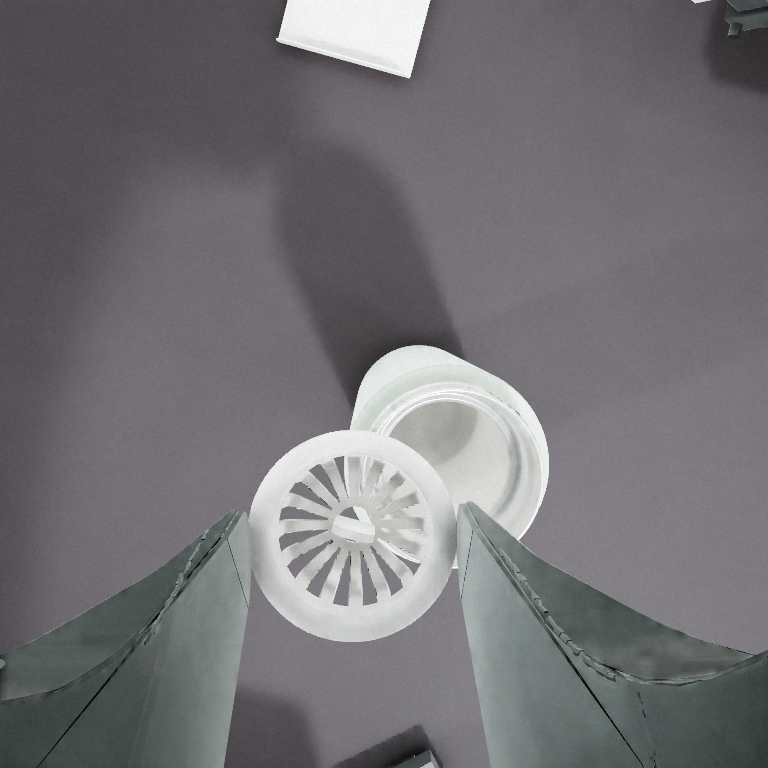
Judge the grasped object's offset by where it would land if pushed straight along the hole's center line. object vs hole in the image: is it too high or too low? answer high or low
low
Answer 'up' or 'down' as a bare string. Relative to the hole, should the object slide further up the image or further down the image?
up
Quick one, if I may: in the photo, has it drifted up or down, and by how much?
Down, 2.1 mm
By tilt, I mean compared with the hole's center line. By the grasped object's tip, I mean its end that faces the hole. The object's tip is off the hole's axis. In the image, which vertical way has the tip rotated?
Down
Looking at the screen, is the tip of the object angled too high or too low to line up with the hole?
Too low
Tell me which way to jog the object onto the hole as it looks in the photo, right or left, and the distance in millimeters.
Right, 25.6 millimeters
